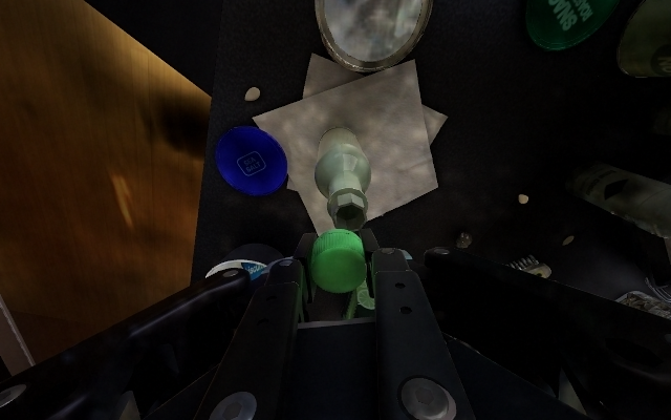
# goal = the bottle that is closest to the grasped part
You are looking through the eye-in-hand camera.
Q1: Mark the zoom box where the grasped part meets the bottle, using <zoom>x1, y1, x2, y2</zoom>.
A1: <zoom>270, 170, 400, 300</zoom>
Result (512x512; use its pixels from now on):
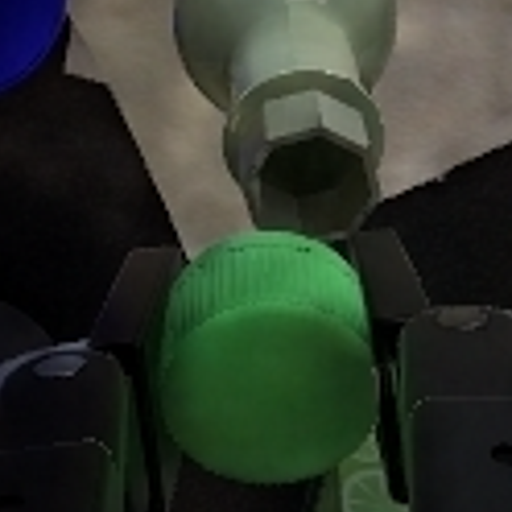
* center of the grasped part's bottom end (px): [267, 321]
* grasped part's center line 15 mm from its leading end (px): [271, 395]
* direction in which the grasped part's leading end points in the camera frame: [-0.02, -0.38, 0.92]
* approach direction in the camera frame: [-0.02, -0.50, 0.87]
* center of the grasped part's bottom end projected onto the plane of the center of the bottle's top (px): [263, 218]

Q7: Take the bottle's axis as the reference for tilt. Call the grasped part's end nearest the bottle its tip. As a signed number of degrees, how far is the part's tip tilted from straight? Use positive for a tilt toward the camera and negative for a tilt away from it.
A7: -7°

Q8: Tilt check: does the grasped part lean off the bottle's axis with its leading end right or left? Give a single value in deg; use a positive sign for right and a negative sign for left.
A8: -1

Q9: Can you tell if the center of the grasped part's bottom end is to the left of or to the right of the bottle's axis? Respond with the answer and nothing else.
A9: left

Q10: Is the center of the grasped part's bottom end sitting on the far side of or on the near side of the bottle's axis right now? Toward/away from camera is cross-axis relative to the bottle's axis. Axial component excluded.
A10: far side
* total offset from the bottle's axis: 8.7 mm
